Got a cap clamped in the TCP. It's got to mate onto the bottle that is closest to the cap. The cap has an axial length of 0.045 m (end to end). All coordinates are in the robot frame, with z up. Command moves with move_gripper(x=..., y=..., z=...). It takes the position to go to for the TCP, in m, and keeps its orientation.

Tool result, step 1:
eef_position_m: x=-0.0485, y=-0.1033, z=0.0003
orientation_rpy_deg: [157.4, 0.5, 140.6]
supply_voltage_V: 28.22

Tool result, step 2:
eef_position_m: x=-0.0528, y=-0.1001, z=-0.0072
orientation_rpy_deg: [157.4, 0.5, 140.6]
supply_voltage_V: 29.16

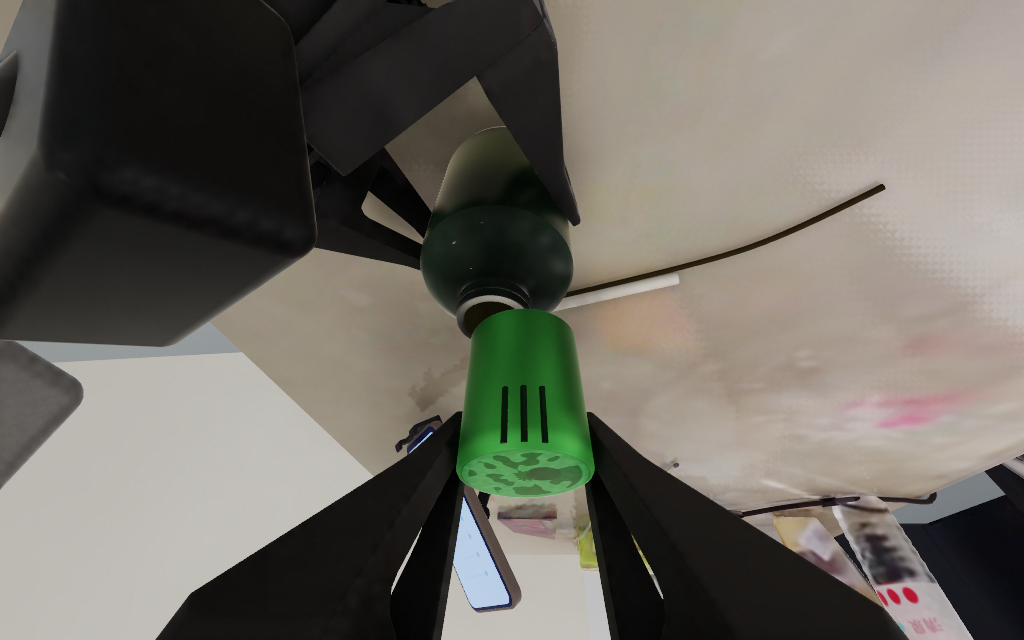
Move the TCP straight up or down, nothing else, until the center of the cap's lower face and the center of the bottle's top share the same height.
move_gripper(x=-0.0528, y=-0.1001, z=-0.0107)
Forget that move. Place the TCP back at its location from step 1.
move_gripper(x=-0.0485, y=-0.1033, z=0.0003)
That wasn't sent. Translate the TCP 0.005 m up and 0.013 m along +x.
move_gripper(x=-0.0398, y=-0.1001, z=-0.0022)
